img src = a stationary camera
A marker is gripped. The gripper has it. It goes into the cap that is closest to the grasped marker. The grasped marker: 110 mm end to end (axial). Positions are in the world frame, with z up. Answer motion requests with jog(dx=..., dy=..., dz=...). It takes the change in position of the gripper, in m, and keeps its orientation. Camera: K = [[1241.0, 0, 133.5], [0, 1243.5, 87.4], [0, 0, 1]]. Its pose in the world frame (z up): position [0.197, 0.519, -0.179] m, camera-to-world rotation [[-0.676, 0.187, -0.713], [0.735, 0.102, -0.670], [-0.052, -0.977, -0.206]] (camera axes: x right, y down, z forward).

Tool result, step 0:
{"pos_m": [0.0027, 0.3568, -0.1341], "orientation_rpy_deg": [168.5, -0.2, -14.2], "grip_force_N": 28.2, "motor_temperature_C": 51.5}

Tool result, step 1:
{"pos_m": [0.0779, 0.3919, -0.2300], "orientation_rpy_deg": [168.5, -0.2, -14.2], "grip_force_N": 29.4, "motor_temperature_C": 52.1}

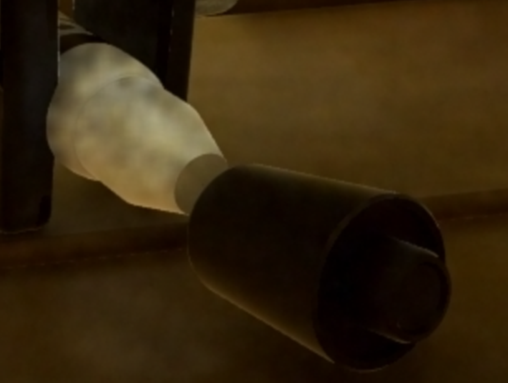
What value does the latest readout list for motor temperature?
52.1 C

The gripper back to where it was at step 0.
jog(dx=-0.0752, dy=-0.0351, dz=0.0959)
